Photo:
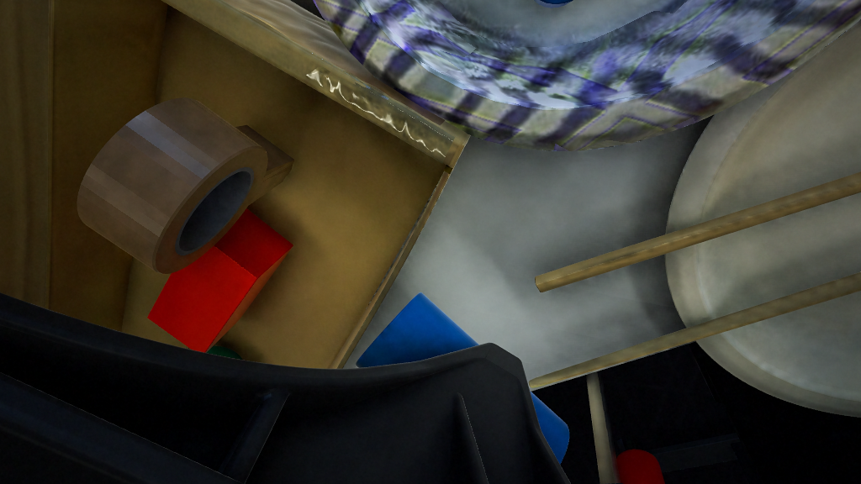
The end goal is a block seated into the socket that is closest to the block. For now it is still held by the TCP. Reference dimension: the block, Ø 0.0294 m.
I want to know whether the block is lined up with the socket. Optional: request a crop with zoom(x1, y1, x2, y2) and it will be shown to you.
zoom(100, 94, 490, 484)
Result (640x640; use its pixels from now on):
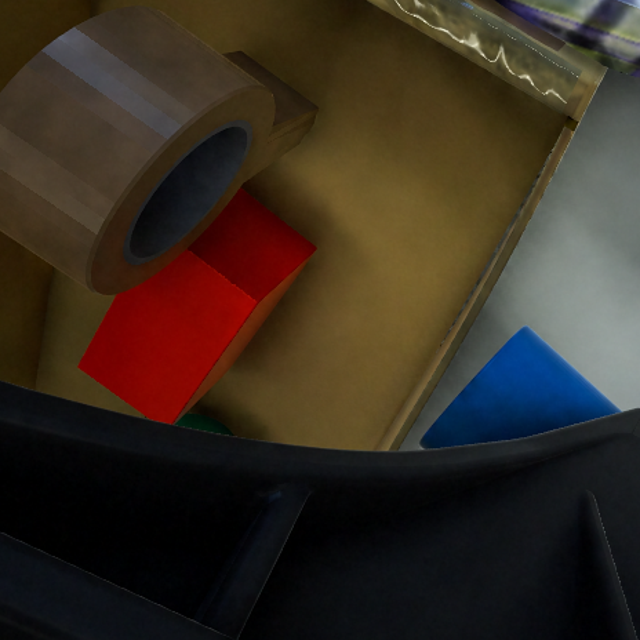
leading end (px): [473, 382]
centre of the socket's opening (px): [192, 192]
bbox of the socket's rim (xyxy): [130, 126, 247, 257]
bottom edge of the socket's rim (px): [136, 257]
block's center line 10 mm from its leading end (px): [512, 418]
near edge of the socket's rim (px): [167, 175]
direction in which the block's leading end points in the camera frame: [-0.74, -0.66, 0.09]
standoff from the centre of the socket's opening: 63 mm
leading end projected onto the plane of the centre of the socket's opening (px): [186, 181]
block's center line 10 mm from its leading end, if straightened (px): [516, 412]
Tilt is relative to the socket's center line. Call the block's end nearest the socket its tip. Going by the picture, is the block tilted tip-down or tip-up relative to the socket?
tip-up
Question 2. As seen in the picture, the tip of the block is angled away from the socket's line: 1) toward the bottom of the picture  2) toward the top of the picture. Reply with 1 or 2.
2
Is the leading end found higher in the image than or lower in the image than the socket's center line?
higher
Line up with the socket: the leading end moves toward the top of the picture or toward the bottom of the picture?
down
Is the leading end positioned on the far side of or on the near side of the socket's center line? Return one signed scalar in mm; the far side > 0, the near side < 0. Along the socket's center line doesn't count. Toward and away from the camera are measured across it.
-6
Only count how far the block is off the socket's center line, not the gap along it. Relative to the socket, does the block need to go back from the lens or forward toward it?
Back from the lens, 6 mm.
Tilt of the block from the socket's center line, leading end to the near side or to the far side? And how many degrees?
10 degrees to the far side
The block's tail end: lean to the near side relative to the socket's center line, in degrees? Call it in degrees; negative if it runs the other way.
10
